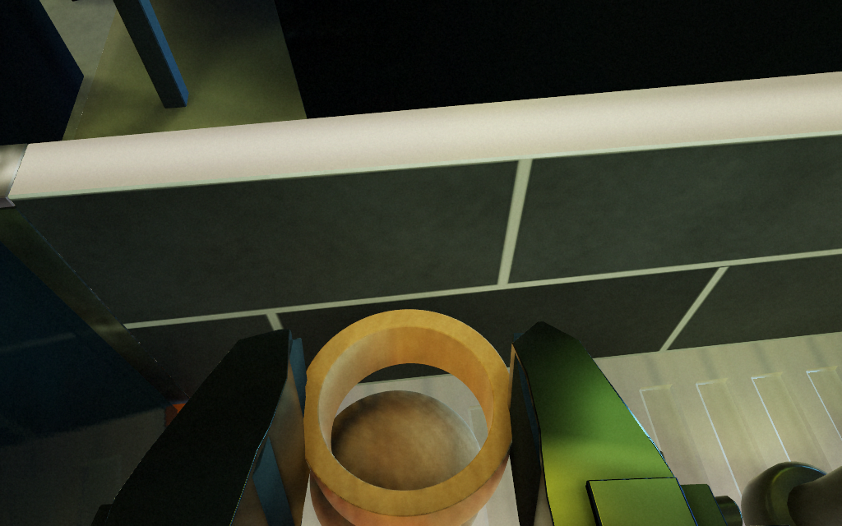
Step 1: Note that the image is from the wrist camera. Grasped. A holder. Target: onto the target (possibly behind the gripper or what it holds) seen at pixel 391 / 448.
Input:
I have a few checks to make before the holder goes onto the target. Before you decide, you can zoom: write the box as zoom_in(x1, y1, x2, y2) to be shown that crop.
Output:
zoom_in(230, 246, 510, 526)
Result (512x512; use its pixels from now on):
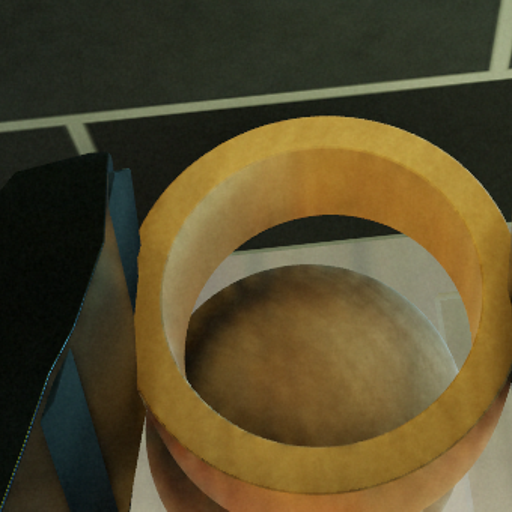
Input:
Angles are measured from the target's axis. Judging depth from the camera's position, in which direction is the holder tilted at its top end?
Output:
Away from the camera's position
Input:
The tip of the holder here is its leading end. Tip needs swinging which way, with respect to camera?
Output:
Away from the camera.
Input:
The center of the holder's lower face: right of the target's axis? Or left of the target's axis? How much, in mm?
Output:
Right, 4 mm
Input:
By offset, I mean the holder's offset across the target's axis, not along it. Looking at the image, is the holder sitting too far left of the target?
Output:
No
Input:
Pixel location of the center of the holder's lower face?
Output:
(328, 342)
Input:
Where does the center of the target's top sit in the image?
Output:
(295, 370)
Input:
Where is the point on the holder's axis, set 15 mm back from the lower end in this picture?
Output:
(322, 284)
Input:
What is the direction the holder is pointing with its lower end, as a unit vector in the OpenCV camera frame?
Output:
[0.02, 0.62, 0.78]
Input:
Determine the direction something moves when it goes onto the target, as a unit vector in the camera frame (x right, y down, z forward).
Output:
[0.02, 0.57, 0.82]
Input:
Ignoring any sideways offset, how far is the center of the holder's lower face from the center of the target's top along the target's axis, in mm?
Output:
8 mm
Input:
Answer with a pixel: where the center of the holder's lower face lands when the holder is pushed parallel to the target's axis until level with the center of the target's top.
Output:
(330, 363)
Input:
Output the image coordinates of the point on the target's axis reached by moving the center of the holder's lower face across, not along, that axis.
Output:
(291, 349)
